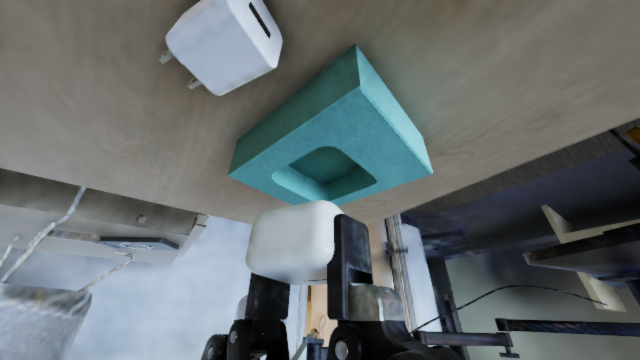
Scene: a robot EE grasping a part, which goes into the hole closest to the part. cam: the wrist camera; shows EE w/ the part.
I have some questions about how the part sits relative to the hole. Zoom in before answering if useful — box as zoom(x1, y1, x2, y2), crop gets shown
zoom(200, 100, 460, 360)
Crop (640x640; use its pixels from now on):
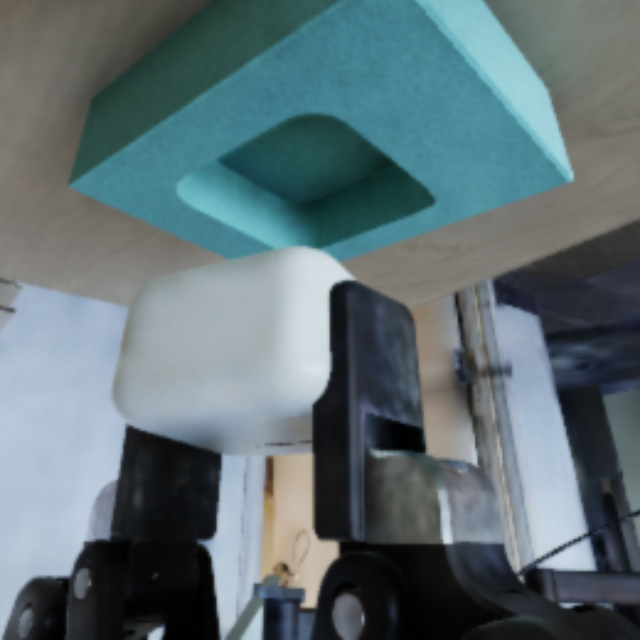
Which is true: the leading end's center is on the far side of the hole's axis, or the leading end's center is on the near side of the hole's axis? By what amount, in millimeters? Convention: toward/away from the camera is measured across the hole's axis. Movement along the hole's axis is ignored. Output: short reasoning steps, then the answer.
Leading end at [271, 295], hole at [304, 196]
Gap along the axis ≈ 26.7 mm
Pushed straight in, it lands at [275, 191]
Its miss has a component of 5.1 px to the near side
Scale that way ≈ 2.2 px/mm
Offset = 5.1 / 2.2 = 2.3 mm
So: Near side, 2.3 mm
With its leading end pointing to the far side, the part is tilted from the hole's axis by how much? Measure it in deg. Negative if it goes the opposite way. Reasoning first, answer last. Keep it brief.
If it were straight, the part would be seen about 68° from end-on
It's seen about 66° from end-on
Its rear end leans 68 - 66 = 2° to the near side, so its leading end points to the far side
So: 2
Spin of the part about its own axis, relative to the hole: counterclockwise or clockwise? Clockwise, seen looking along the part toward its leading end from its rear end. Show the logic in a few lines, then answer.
Across its leading end, its midline runs from [195, 310] to [359, 278]
Matched to the hole, that would run from [209, 317] to [347, 269]
So it's rolled about 13° clockwise
So: Clockwise
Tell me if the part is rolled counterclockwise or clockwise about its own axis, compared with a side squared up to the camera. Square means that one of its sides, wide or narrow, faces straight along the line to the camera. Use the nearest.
Counterclockwise
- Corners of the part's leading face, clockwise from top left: [135, 275], [313, 232], [393, 313], [242, 338]
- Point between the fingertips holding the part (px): [267, 317]
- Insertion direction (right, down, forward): [0.02, -0.85, 0.53]
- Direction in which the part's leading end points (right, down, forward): [0.03, -0.83, 0.56]
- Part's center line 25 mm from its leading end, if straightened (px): [266, 418]
